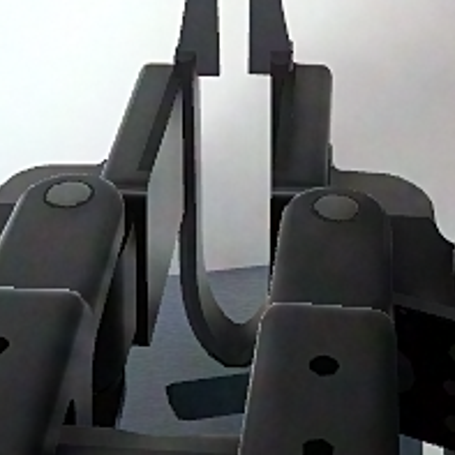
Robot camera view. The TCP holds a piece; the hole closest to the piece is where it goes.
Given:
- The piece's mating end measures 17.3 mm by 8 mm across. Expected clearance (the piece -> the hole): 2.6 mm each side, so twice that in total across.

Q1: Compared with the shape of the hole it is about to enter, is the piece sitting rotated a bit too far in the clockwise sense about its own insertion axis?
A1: Yes
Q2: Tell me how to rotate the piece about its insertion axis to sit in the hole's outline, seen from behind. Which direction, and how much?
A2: Counterclockwise, 20 degrees
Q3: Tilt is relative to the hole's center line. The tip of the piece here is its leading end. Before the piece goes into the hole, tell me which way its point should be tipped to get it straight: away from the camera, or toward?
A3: Toward
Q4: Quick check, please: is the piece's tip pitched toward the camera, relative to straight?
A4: No
